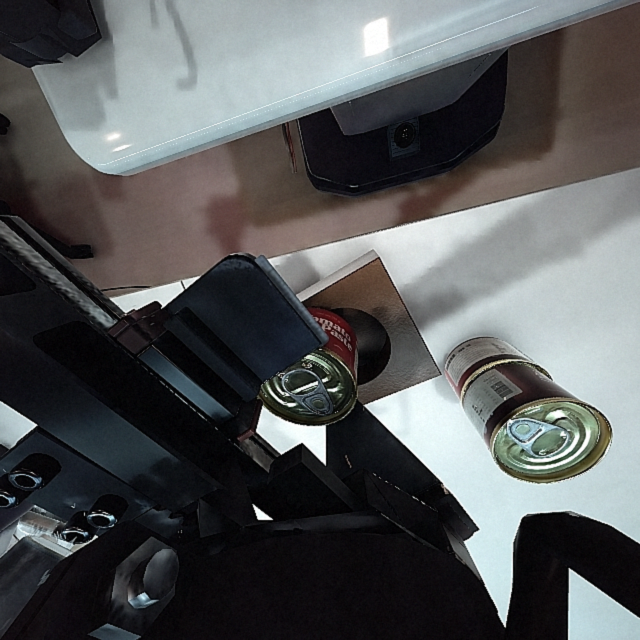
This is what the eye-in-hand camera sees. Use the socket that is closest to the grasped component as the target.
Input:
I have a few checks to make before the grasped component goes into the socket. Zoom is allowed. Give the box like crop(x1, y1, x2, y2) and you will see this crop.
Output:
crop(170, 190, 460, 480)
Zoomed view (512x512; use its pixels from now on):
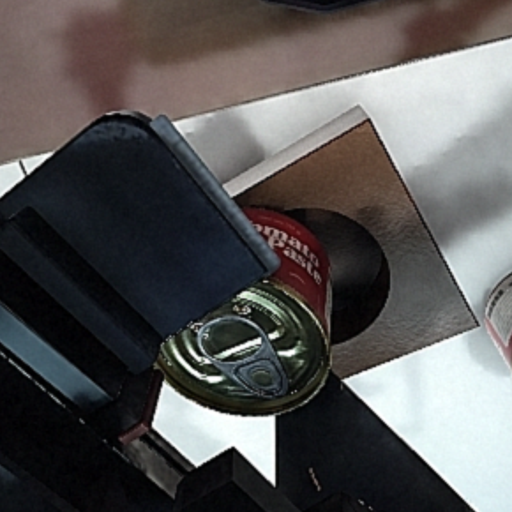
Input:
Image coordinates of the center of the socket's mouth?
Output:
(309, 282)
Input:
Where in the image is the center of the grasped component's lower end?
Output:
(257, 272)
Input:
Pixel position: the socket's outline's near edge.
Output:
(324, 209)
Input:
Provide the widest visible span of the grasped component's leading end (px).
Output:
148
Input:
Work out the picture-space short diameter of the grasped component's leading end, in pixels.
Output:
119
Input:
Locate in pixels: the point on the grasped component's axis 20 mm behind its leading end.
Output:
(245, 308)
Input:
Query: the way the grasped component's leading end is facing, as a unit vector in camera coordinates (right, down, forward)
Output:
[0.17, -0.48, 0.86]
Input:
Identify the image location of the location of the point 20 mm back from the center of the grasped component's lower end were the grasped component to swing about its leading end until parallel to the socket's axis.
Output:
(248, 301)
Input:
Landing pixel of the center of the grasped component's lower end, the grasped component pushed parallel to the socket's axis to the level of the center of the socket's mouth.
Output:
(259, 267)
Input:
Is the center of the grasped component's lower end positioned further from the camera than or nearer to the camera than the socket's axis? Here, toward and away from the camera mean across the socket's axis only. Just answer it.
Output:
nearer
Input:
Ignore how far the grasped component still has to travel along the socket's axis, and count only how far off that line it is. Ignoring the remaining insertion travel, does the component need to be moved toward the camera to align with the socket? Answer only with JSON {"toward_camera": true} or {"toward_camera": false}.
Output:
{"toward_camera": false}
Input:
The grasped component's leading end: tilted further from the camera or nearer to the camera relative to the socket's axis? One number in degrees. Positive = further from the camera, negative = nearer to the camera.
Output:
-8
